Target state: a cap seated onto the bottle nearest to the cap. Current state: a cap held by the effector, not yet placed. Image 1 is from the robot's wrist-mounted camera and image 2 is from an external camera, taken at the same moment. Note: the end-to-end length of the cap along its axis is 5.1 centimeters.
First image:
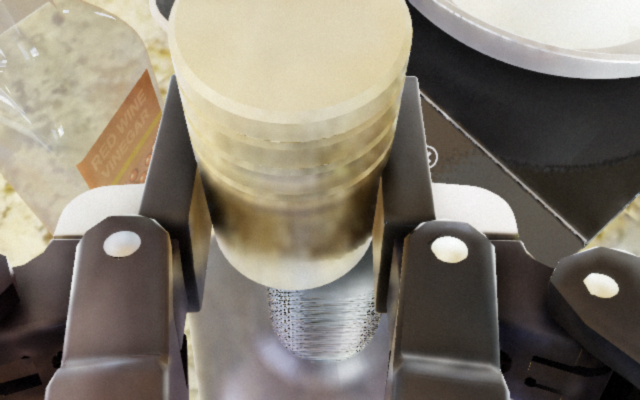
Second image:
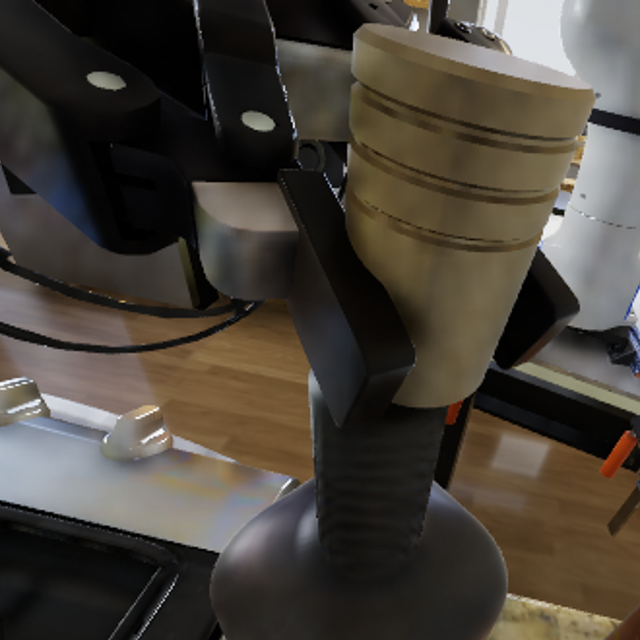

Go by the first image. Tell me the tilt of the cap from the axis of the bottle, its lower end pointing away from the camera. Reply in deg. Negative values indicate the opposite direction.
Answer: -6
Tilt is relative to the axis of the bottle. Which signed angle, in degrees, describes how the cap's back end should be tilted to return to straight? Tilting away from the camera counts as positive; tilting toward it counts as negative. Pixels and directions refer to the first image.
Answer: -6°
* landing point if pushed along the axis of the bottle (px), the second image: (413, 367)
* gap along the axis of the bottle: 0.41 cm
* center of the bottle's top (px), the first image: (332, 225)
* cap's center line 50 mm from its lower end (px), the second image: (478, 64)
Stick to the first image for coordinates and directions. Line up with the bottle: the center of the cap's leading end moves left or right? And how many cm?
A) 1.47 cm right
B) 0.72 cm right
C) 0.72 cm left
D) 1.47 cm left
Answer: B
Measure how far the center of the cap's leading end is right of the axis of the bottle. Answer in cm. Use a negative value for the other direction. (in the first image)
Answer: -0.72
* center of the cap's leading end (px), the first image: (294, 215)
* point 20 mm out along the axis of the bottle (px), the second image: (390, 289)
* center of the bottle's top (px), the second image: (383, 376)
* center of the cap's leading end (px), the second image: (415, 352)
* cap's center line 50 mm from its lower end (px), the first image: (290, 25)
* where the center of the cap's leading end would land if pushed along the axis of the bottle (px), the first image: (294, 224)
